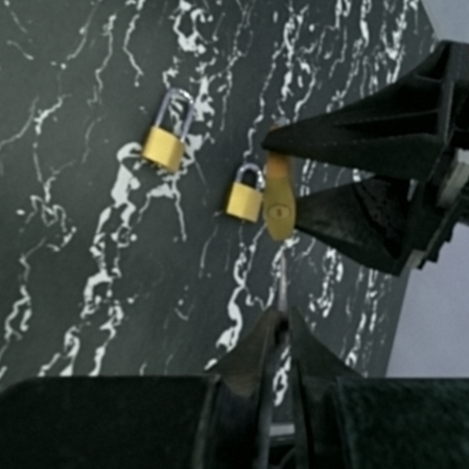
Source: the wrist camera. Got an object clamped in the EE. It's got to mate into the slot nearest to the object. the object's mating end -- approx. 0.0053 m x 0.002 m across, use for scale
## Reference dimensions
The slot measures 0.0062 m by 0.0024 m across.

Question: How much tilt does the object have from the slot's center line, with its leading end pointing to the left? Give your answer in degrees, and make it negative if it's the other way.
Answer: 1
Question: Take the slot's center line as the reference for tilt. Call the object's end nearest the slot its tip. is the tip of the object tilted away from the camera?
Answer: no
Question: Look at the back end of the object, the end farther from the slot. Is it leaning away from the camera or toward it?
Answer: Away
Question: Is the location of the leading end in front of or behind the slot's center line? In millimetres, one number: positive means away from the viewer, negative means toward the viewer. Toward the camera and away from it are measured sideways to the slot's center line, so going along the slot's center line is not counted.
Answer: -4
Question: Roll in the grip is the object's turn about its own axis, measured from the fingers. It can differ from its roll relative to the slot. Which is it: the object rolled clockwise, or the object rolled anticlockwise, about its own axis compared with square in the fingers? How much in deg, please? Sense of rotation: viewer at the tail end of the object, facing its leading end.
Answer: Hard to tell from this view: probably between 12 degrees clockwise and 24 degrees anticlockwise. I'd look again from closer, or from another side.
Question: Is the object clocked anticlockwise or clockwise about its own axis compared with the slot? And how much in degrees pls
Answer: Unclear from this view: somewhere between 16 degrees clockwise and 20 degrees anticlockwise. I'd look again from closer, or from another side.
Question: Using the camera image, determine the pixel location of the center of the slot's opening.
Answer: (279, 212)
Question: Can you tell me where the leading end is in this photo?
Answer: (283, 252)
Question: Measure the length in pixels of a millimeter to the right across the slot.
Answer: 2.0
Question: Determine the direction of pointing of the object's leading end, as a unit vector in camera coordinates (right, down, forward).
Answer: [0.01, -0.96, 0.28]
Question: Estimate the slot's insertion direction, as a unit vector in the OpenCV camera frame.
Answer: [0.01, -0.79, 0.62]
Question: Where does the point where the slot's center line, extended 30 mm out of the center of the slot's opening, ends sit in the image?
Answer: (277, 263)
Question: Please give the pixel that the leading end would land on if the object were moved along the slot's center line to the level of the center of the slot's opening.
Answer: (284, 208)
